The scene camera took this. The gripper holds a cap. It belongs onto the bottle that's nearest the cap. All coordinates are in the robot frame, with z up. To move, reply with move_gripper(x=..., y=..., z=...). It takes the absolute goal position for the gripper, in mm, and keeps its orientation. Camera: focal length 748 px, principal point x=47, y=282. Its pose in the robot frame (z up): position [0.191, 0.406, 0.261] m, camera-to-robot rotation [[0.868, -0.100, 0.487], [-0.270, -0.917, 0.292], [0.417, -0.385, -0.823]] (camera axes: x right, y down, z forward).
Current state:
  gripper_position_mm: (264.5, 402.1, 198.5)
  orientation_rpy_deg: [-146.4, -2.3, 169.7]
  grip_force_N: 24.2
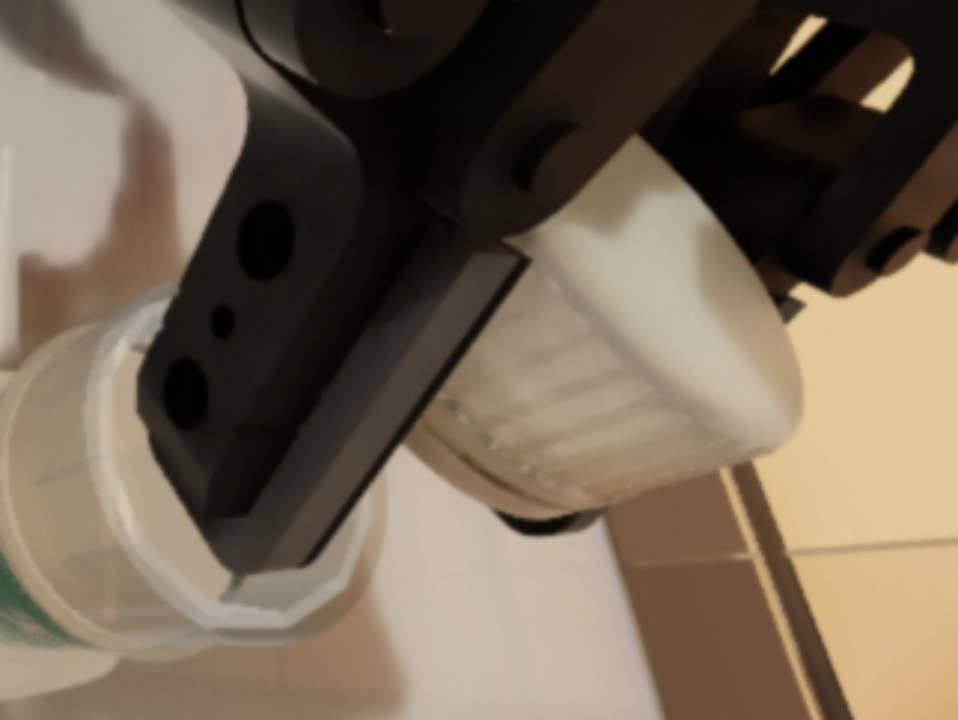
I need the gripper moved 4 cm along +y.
move_gripper(x=264.5, y=442.1, z=198.5)
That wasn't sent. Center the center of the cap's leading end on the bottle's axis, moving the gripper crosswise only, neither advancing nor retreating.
move_gripper(x=243.0, y=396.4, z=198.5)
